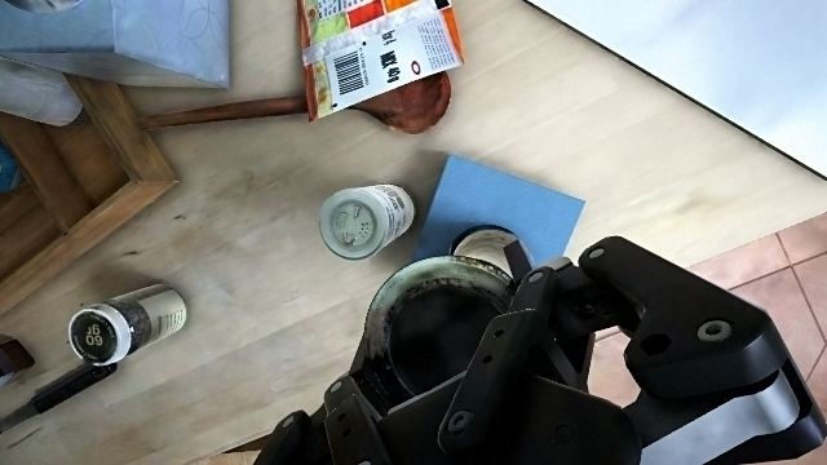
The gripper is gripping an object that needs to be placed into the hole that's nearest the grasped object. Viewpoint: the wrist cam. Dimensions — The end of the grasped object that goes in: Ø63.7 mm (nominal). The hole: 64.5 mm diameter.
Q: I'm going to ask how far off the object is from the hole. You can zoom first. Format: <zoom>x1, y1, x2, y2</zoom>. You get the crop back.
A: <zoom>280, 105, 640, 465</zoom>
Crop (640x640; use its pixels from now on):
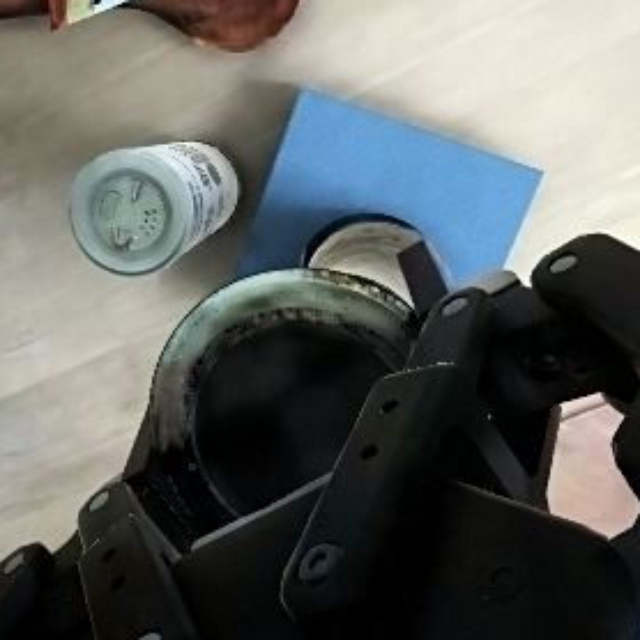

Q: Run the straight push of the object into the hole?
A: Not yet. Tilt the object's rear end 4.2° right and 4.1° down in the image, pivoting on its leading end. Shift the object 3.4 mm left and 1.5 mm up in the image. Then slide it straight in.
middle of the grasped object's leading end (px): (377, 291)
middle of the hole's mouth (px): (369, 283)
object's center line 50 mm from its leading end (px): (368, 311)
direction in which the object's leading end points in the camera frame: [0.24, -0.06, 0.97]
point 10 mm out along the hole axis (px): (369, 288)

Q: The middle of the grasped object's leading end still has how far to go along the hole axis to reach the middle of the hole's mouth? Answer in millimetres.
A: Can't tell exactly when looking along the axis: probably 4 to 40 mm. A side view would settle it.
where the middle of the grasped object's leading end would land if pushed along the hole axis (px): (376, 287)
